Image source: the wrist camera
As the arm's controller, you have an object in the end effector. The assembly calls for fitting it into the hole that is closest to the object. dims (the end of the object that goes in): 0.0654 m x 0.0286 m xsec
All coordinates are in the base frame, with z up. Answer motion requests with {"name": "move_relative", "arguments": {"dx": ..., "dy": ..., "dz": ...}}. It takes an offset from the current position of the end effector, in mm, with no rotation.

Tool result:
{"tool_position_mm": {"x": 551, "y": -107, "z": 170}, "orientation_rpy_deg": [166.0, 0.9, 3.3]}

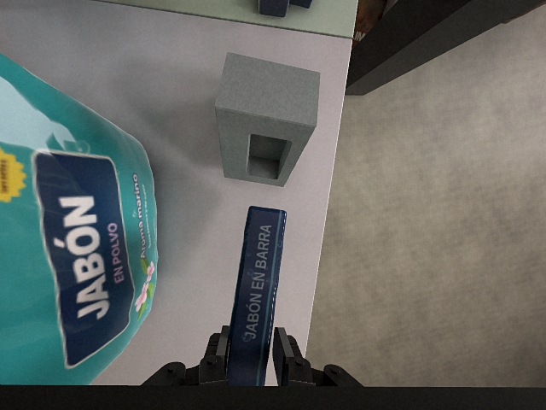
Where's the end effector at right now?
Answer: {"x": 551, "y": -107, "z": 170}
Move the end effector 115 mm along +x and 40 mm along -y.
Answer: {"name": "move_relative", "arguments": {"dx": 115, "dy": -40, "dz": 0}}
